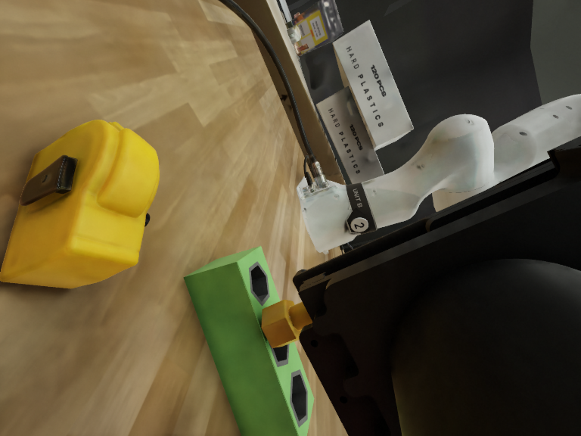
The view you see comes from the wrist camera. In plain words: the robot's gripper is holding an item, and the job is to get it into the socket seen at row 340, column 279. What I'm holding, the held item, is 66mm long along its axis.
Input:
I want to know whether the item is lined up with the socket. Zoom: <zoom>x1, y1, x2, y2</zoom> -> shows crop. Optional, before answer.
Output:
<zoom>220, 240, 350, 370</zoom>
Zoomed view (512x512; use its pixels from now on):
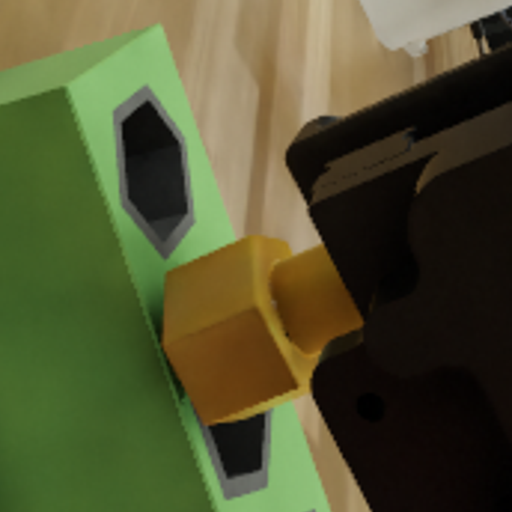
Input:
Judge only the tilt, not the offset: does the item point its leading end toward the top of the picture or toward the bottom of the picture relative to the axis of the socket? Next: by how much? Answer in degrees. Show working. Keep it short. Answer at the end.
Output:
Leading end at [203, 346]
20 mm back along its center line: [303, 304]
If it were straight, that would be at [309, 324]
The difference has a component of 21.0 px toward the top of the picture
At about 6.37 px/mm, that's 21.0 / 6.37 = 3.3 mm
Its tail end leans asin(3.3 / 20) = 9° that way, so its leading end points toward the bottom of the picture
So: Down, 9 deg
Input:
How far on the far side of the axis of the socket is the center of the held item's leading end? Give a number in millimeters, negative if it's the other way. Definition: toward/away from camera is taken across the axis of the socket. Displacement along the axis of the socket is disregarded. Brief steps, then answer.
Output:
Leading end at [203, 346], socket at [235, 394]
Gap along the axis ≈ 4.3 mm
Pushed straight in, it lands at [181, 350]
Its miss has a component of 47.3 px to the near side
Scale that way ≈ 2.38 px/mm
Offset = 47.3 / 2.38 = 19.9 mm
So: -19.9
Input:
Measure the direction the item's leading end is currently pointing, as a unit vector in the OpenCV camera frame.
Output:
[-0.86, 0.45, 0.23]
